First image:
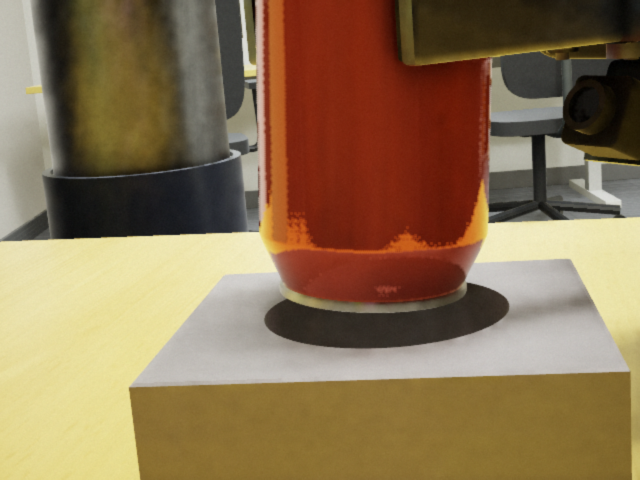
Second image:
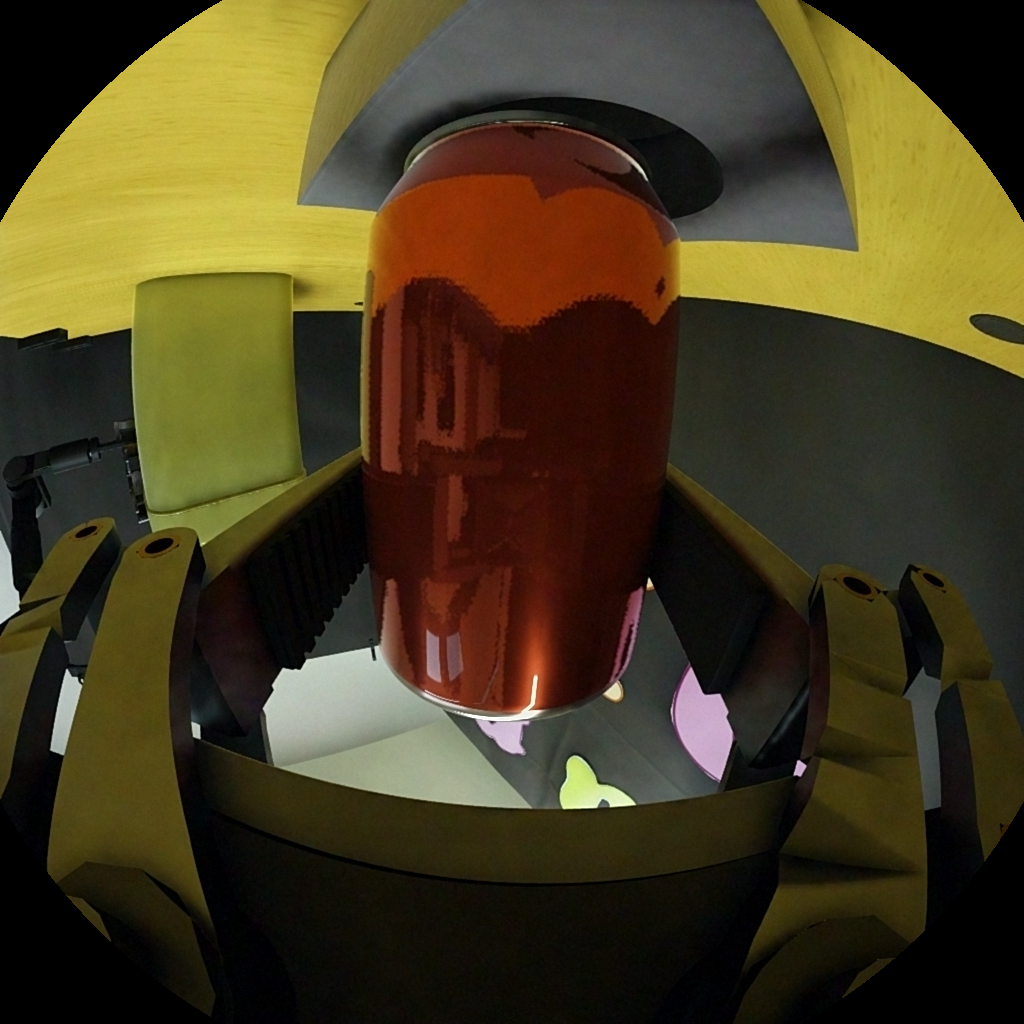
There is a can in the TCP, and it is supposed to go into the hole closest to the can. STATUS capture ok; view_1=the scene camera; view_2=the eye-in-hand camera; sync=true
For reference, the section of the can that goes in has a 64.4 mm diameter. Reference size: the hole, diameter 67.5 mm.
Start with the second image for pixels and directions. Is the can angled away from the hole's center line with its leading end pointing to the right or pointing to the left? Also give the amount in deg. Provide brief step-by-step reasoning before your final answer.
Leading end at (528, 178)
50 mm back along its center line: (517, 392)
If it were straight, that would be at (513, 391)
The difference has a component of 4.9 px to the right
At about 4.66 px/mm, that's 4.9 / 4.66 = 1.1 mm
Its rear end leans asin(1.1 / 50) = 1° that way, so its leading end points to the left
Answer: Left, 1 degree
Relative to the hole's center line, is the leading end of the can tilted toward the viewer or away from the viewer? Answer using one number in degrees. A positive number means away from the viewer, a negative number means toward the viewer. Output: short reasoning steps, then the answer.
Leading end at (528, 178)
50 mm back along its center line: (517, 392)
If it were straight, that would be at (513, 391)
The difference has a component of 1.7 px toward the viewer
At about 0.48 px/mm, that's 1.7 / 0.48 = 3.5 mm
Its rear end leans asin(3.5 / 50) = 4° that way, so its leading end points away from the viewer
Answer: +4
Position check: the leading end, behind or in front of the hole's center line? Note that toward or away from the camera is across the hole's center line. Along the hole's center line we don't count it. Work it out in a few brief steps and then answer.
The second image: leading end at (528, 178), hole at (574, 177)
The first image: leading end at (372, 289), hole at (385, 309)
Let g be the gap along the axis, d the offset away from the second image's camera, and s the offset to the right in the second image
s ≈ -10.2 mm
In the second image it looks 0.8 mm out along the axis: 0.9 g + 0.43 d + 0.02 s = 0.8
In the first image it looks -3.4 mm across the axis (right is positive): -0.78 d + 0.63 s = -3.4
Solving: g = 3.0 mm, d = -3.9 mm
Answer: In front
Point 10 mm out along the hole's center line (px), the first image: (383, 274)
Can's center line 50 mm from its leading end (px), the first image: (372, 114)
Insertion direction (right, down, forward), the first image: [0.08, 0.97, 0.21]
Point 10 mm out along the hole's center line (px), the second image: (572, 213)
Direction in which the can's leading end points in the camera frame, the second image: [0.05, -0.95, -0.31]
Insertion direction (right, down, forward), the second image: [0.06, -0.92, -0.38]
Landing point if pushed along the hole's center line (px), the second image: (528, 167)
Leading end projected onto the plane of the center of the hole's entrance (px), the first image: (373, 299)
